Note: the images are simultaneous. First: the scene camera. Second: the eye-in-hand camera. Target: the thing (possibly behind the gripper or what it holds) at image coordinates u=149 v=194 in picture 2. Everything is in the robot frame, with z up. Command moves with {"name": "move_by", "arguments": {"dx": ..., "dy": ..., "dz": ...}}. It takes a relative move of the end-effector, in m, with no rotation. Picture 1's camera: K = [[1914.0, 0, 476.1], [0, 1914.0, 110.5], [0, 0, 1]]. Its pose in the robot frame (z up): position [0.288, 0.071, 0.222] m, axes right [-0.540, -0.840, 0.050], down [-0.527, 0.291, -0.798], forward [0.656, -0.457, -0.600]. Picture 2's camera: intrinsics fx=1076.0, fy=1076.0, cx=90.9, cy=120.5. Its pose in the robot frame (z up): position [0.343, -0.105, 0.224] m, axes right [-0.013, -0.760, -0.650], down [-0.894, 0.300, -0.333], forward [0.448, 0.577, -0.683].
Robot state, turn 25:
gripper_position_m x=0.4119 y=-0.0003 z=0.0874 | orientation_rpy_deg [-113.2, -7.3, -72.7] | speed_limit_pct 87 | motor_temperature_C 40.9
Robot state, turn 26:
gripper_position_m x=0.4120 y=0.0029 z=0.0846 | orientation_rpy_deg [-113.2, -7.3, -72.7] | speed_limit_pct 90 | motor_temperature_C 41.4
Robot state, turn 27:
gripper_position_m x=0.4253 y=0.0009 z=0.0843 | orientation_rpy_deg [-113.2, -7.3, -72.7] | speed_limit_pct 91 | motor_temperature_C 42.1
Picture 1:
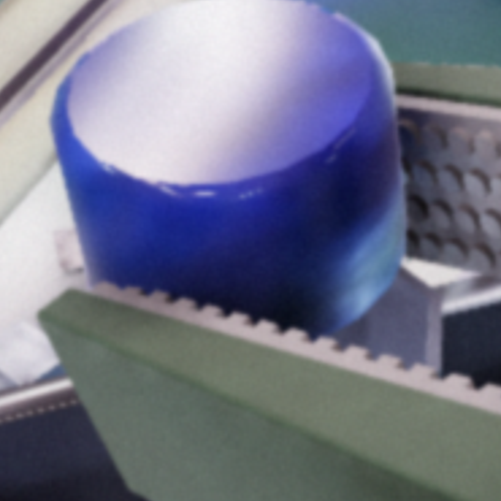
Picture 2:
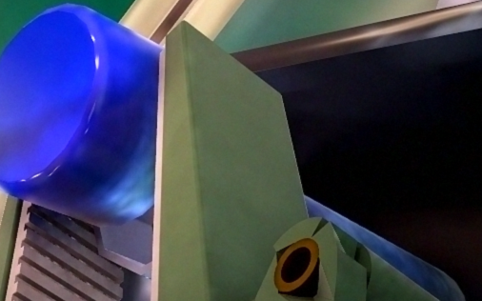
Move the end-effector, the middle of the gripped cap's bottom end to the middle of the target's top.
{"name": "move_by", "arguments": {"dx": -0.0110, "dy": -0.0020, "dz": -0.0041}}

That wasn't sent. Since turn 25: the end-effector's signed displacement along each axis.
x=0.0134 y=0.0012 z=-0.0031
